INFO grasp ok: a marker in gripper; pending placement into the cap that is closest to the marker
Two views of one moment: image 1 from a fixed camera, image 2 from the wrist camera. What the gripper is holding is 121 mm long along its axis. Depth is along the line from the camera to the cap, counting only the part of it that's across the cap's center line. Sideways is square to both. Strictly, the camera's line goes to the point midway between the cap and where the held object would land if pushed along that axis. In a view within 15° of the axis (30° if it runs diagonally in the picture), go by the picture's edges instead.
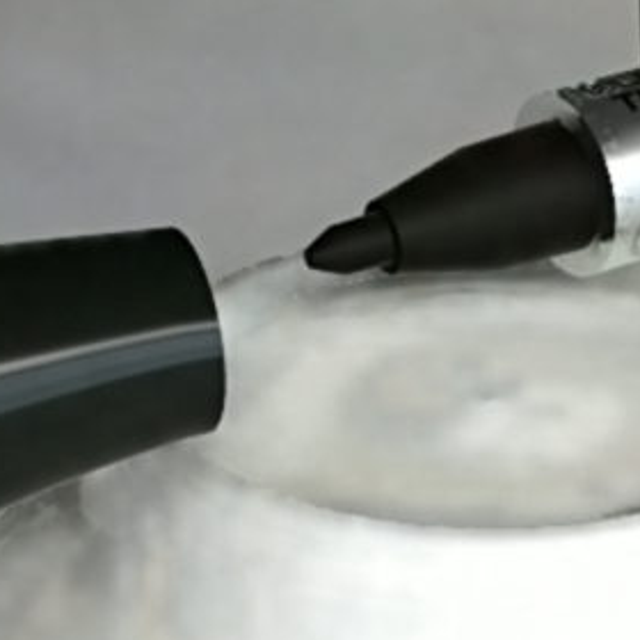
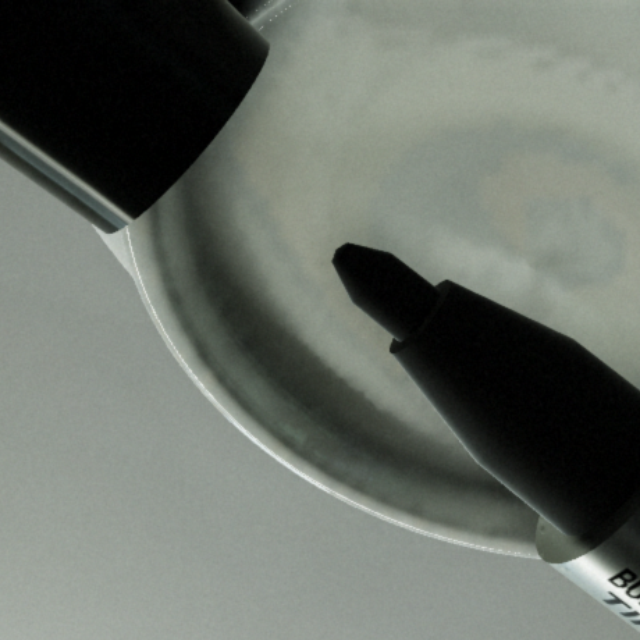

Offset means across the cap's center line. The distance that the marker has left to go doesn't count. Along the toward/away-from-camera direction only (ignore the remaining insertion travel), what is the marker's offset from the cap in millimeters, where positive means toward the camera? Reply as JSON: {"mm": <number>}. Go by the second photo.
{"mm": 4}
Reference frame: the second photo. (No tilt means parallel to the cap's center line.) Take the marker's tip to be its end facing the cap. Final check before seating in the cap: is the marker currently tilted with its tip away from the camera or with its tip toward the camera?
It is tilted with its tip 6.7° away from the camera.
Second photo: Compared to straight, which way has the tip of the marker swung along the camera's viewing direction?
Away from the camera
